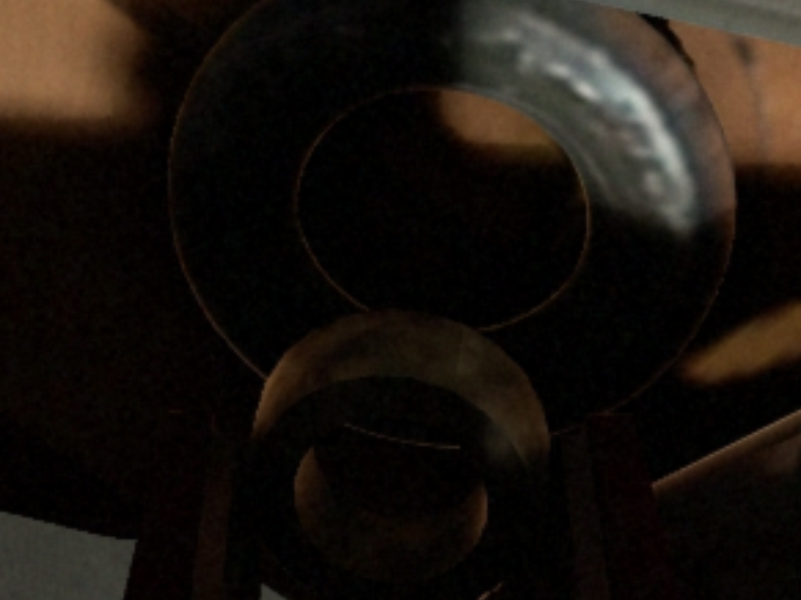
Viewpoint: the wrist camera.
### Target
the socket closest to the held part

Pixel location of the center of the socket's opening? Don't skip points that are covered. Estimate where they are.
(433, 245)
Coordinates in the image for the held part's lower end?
(399, 442)
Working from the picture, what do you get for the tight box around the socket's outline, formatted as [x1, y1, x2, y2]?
[252, 74, 623, 392]
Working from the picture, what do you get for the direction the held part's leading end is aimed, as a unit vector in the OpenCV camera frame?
[0.17, -0.36, 0.92]
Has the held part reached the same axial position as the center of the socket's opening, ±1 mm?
no
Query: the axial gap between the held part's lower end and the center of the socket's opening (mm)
20.4 mm
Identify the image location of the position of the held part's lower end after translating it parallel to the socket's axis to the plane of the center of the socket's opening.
(429, 299)
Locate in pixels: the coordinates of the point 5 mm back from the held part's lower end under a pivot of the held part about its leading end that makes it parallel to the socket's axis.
(391, 485)
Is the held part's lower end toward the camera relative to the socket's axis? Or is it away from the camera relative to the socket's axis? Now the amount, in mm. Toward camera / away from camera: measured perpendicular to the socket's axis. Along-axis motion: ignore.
away, 5.8 mm
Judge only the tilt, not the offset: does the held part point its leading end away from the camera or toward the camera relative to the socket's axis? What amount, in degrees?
away, 10 degrees
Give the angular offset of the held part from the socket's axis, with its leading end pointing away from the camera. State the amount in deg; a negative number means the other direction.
+10
